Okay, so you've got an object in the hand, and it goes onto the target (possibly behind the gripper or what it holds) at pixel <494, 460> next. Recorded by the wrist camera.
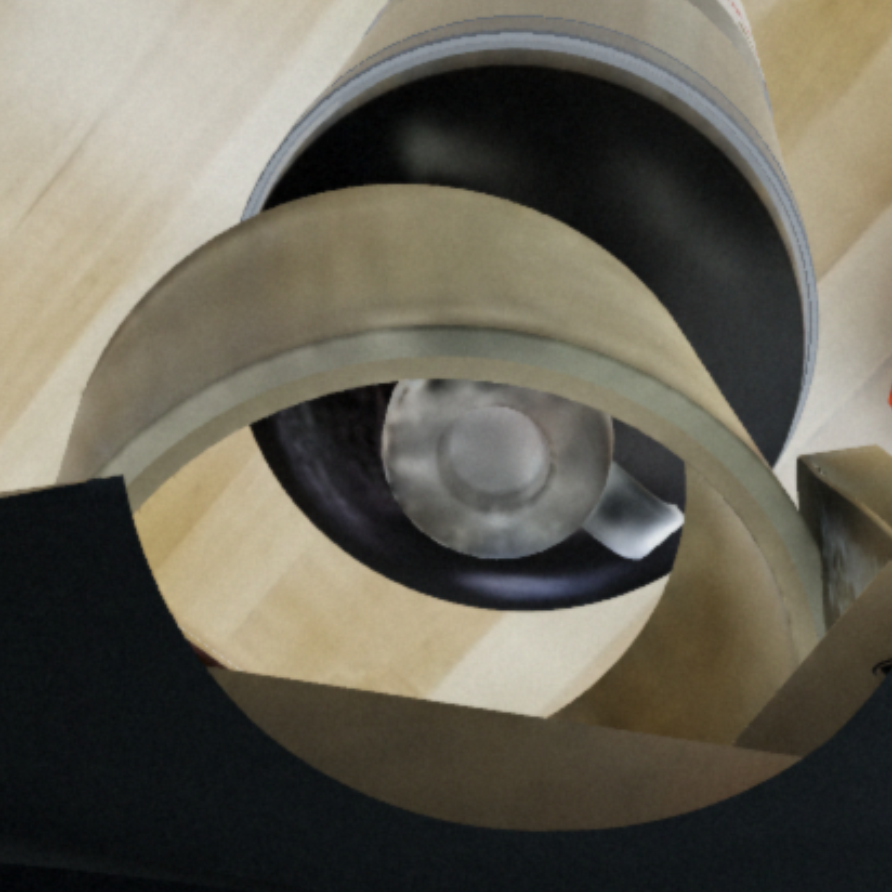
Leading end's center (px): (400,507)
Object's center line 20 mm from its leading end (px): (415,592)
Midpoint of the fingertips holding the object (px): (420,607)
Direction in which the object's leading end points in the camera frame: [-0.11, -0.40, 0.91]
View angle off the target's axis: 23°
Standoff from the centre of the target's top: 10.9 mm
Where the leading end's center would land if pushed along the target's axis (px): (413,465)

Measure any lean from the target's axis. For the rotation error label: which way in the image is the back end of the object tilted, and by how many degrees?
Right, 10°

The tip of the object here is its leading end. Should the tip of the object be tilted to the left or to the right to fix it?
The tip should be tilted to the right.

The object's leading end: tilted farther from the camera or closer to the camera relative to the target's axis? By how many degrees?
4° farther

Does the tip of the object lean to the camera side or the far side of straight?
It leans to the far side, by 4°.

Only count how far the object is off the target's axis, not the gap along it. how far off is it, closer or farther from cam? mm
farther, 2.7 mm

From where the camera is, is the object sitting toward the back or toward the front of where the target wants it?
back

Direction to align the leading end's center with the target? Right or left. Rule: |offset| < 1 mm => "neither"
Right
